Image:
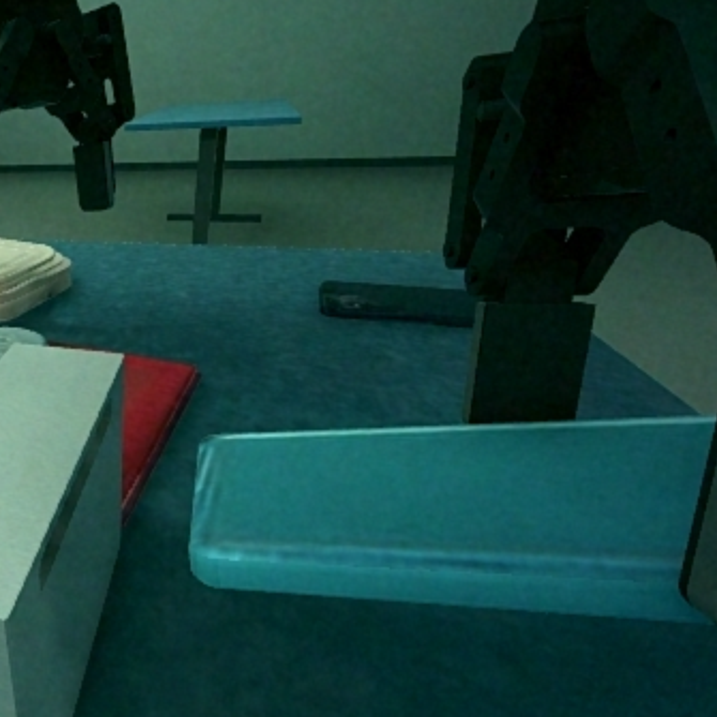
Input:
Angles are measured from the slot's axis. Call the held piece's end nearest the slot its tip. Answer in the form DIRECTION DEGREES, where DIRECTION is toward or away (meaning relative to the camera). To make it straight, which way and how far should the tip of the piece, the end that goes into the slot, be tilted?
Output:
toward 3
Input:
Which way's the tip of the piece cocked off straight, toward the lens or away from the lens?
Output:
Away
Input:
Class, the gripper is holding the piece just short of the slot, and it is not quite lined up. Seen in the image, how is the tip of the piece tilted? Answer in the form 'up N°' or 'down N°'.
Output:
down 12°
